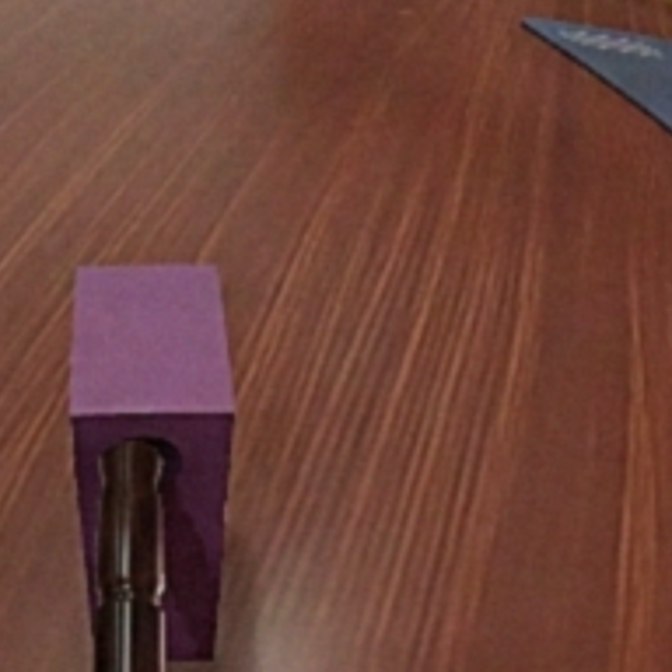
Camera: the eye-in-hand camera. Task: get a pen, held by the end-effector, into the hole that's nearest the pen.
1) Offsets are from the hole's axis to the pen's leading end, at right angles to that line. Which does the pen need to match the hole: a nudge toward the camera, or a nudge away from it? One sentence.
It needs a nudge away from the camera.

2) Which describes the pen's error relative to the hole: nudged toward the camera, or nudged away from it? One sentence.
It's nudged toward the camera.

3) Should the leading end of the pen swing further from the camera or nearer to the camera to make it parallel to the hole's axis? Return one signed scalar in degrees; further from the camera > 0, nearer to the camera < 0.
13

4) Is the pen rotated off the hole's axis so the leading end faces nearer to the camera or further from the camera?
Nearer

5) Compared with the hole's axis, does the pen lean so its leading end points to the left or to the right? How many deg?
Right, 1°
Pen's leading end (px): (130, 454)
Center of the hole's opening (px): (144, 462)
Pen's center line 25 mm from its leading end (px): (128, 623)
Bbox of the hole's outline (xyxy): [106, 435, 182, 488]
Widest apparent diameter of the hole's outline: 76 px
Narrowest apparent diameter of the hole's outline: 52 px
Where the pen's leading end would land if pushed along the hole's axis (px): (130, 446)
